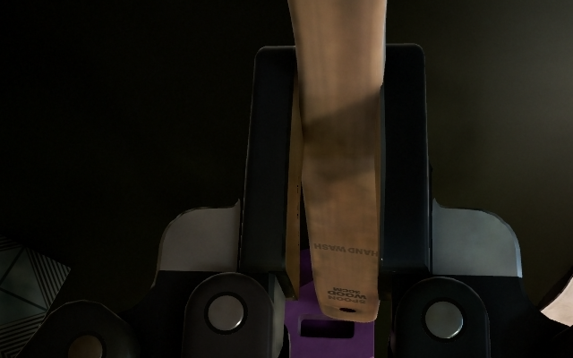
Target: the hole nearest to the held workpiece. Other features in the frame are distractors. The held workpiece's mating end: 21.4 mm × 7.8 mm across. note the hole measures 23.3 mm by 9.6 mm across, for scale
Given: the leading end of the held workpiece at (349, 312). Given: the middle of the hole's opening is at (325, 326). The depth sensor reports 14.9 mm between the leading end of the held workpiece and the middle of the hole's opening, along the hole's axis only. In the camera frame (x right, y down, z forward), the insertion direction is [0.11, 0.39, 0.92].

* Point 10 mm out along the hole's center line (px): (324, 321)
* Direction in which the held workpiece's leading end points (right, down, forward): [0.10, 0.39, 0.91]
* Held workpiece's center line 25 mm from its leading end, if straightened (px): (348, 297)
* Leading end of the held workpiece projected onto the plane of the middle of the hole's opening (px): (350, 319)
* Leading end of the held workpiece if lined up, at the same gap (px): (323, 319)

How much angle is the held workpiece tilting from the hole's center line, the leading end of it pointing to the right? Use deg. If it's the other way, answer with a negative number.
-0.7

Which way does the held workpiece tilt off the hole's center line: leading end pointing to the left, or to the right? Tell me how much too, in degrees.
Left, 0.7 deg

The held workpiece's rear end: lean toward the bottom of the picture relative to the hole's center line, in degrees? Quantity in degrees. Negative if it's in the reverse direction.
-0.4

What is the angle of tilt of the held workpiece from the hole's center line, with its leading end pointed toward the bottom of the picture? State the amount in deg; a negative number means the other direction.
0.4

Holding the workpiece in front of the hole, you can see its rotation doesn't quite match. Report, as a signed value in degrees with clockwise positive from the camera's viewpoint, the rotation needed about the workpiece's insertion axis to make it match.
-6.0 degrees

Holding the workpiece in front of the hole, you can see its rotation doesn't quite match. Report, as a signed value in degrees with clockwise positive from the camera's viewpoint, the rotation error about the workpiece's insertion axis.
+6.0 degrees

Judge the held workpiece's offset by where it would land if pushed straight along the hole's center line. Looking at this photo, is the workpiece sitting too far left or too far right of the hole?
It's sitting too far right.

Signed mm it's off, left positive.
-10.2 mm

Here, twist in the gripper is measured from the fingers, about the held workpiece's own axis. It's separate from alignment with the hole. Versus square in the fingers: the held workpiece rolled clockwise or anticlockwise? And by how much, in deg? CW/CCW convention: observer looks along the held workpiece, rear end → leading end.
Clockwise, 6.3 deg

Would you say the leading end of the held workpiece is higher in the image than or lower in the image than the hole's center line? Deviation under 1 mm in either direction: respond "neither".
Higher

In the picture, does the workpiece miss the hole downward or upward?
It misses upward in the picture.
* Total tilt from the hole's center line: 0.8 deg
